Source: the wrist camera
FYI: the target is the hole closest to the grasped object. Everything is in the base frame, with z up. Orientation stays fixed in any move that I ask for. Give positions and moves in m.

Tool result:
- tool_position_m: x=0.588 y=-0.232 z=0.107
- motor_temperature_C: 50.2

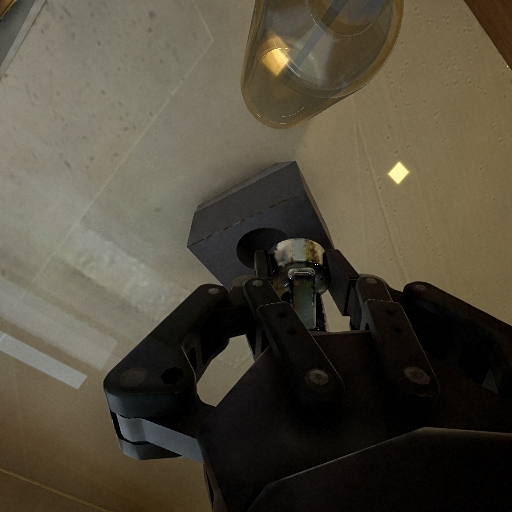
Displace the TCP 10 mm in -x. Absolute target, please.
x=0.578 y=-0.232 z=0.107
